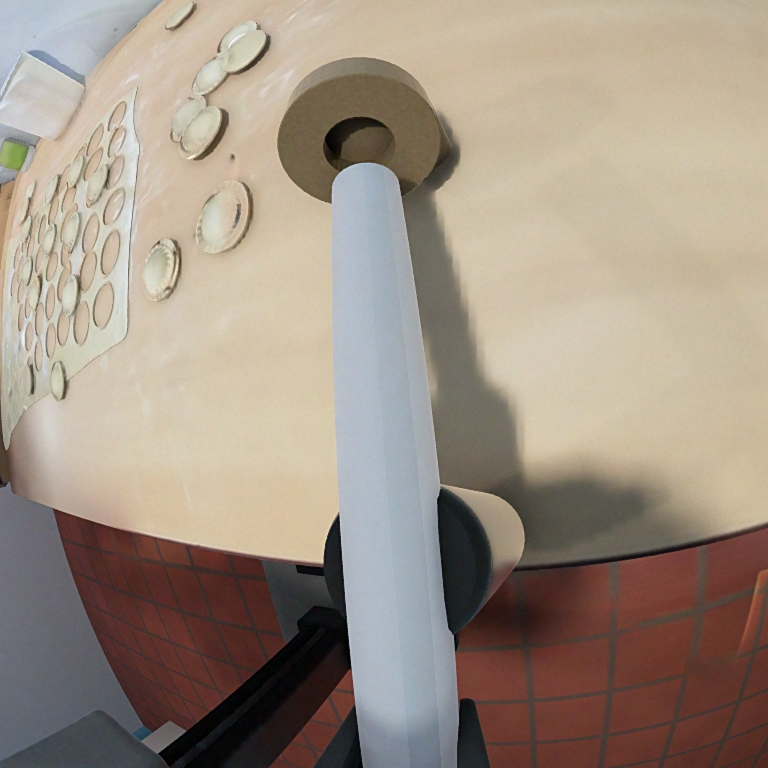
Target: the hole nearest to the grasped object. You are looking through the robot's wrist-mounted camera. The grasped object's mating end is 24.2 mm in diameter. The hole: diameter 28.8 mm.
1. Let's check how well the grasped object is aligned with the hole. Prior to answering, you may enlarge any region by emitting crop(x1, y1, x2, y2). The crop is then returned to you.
crop(90, 0, 520, 430)
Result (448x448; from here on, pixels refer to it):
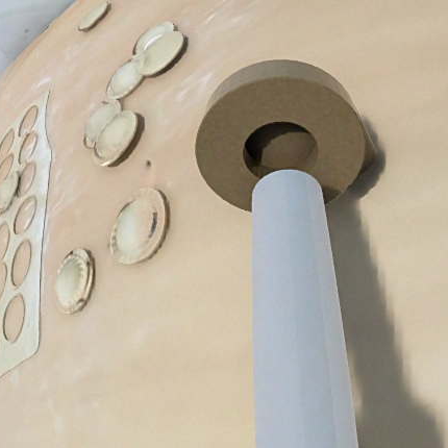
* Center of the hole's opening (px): (280,153)
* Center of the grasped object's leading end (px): (287,195)
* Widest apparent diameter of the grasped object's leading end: 70 px
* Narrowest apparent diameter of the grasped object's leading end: 51 px
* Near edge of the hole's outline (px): (279,121)
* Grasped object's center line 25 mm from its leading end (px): (291,246)
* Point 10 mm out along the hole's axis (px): (281,166)
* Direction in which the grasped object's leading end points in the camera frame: [-0.08, -0.93, 0.36]
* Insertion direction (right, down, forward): [-0.06, -0.91, 0.42]
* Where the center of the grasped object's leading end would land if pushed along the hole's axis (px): (285,162)
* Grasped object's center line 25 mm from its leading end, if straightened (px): (289,243)
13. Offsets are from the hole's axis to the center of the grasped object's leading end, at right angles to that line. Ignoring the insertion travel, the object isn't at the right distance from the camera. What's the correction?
Bring it closer to the camera.
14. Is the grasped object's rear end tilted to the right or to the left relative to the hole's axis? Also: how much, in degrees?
Right, 1°
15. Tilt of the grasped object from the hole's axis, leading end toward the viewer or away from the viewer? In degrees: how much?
Toward, 3°
